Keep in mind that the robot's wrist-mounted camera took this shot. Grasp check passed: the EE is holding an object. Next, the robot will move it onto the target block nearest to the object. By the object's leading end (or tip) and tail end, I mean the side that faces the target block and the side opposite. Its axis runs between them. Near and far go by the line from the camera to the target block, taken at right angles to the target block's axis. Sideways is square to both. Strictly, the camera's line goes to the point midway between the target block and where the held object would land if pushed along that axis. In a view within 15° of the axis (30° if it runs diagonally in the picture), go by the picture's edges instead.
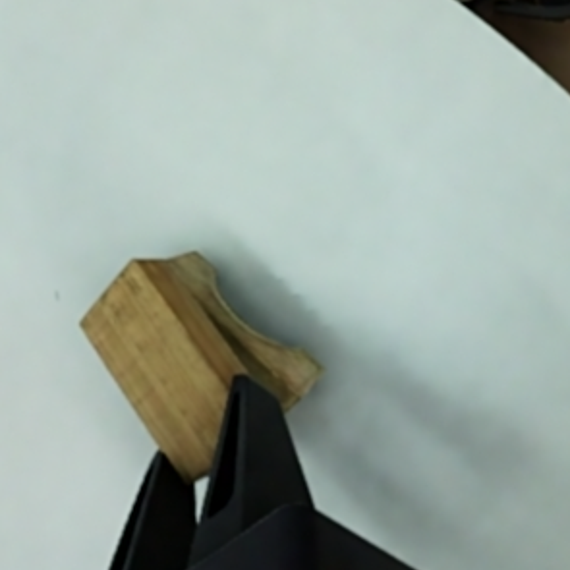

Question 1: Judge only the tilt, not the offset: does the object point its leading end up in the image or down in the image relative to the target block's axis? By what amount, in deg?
down, 11°
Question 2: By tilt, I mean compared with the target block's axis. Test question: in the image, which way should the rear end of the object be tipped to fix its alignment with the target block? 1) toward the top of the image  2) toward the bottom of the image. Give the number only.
2
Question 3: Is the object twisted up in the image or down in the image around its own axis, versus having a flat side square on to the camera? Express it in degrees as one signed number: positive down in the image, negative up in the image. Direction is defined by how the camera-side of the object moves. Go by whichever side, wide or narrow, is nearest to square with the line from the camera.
-27
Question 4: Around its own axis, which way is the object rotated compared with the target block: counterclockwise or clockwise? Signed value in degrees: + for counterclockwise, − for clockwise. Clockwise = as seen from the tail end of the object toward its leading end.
-7
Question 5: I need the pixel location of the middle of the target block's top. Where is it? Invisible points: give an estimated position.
(198, 361)
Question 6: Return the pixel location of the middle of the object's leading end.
(190, 365)
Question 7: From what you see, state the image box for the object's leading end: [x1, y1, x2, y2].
[110, 256, 283, 474]
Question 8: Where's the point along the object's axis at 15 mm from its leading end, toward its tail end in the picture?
(159, 372)
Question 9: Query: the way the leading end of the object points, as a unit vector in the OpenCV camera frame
[0.54, -0.17, 0.83]
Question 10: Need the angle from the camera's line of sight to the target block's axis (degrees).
32°
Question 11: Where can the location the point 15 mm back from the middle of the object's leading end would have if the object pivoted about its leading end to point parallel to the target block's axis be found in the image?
(165, 381)
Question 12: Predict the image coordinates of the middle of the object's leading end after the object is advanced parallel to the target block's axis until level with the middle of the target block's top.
(198, 360)
